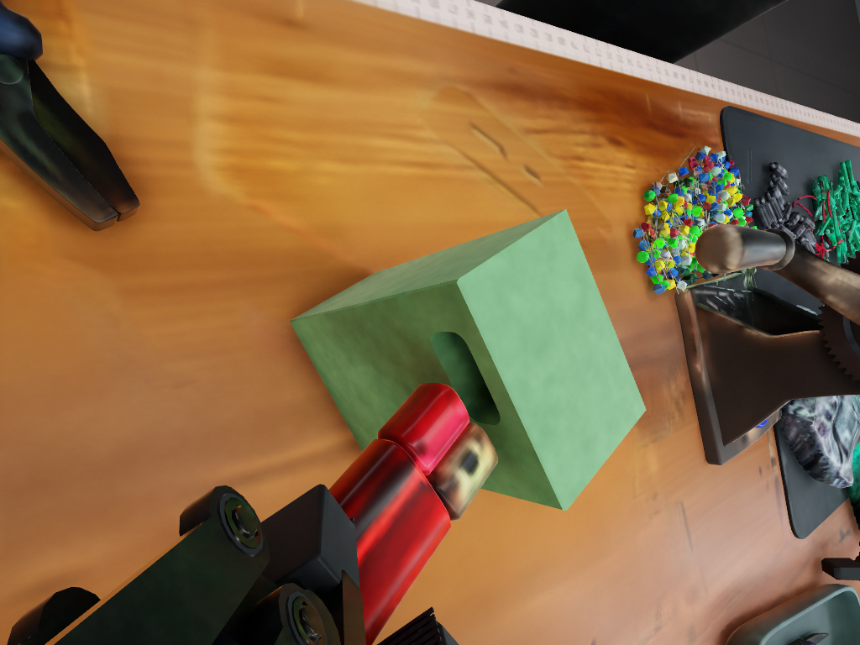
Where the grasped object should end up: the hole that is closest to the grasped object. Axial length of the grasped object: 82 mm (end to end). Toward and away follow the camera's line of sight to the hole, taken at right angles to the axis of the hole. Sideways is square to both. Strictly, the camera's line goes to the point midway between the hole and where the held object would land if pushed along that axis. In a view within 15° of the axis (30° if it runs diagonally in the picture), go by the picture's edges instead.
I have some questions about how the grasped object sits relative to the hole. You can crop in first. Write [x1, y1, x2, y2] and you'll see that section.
[260, 240, 640, 620]
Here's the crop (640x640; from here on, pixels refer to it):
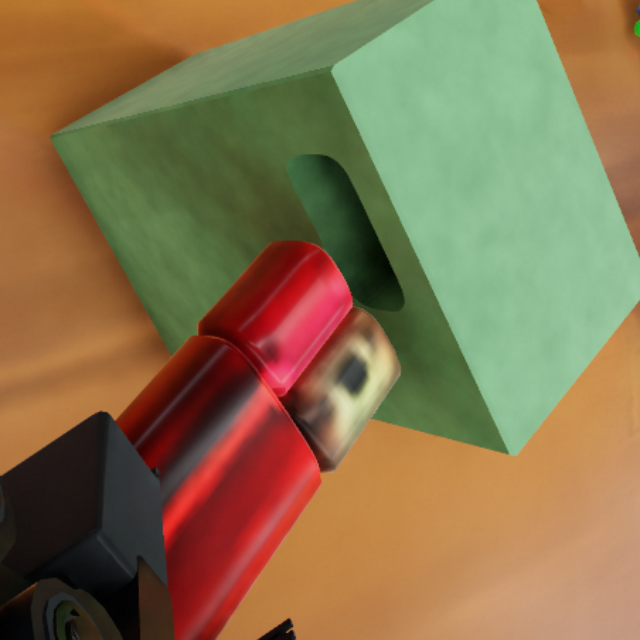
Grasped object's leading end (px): (342, 301)
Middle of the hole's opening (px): (345, 234)
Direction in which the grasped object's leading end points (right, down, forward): [0.57, -0.57, 0.59]
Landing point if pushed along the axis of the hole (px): (371, 275)
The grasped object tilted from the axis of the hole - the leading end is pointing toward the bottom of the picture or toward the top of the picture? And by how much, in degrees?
9.0° up
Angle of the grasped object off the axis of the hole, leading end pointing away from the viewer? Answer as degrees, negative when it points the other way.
1.4
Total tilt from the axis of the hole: 9.1°
